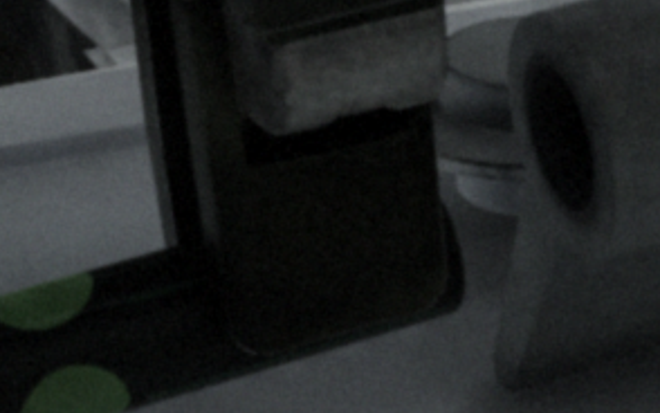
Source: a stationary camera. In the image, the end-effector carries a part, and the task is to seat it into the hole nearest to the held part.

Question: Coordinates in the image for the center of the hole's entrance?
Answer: (560, 138)

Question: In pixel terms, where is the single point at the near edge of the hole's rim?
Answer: (586, 129)

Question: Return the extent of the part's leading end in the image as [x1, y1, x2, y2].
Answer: [412, 174, 470, 310]

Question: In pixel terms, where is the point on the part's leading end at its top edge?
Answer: (421, 175)

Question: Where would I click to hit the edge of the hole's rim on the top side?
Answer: (539, 64)

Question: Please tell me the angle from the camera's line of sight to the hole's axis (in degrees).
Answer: 69°

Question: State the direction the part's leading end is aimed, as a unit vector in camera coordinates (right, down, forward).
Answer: [0.92, -0.28, 0.29]

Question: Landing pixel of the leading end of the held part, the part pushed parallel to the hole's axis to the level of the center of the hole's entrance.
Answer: (563, 207)

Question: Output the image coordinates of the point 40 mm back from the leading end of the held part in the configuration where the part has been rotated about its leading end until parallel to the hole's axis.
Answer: (58, 353)

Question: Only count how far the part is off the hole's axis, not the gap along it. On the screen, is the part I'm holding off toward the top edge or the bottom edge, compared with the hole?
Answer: bottom

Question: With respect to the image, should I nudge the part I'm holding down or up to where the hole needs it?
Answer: up

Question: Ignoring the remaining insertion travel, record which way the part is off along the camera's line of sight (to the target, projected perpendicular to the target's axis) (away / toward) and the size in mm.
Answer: Away, 4.4 mm

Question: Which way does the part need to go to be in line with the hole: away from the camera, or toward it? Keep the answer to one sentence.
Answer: It needs to go toward the camera.
